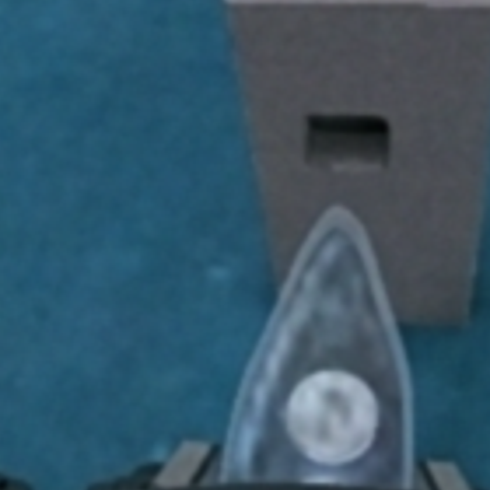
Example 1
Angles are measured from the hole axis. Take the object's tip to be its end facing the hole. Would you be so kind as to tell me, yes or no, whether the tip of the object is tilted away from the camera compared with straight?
No
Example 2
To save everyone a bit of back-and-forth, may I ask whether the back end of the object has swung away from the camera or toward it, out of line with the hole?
Away
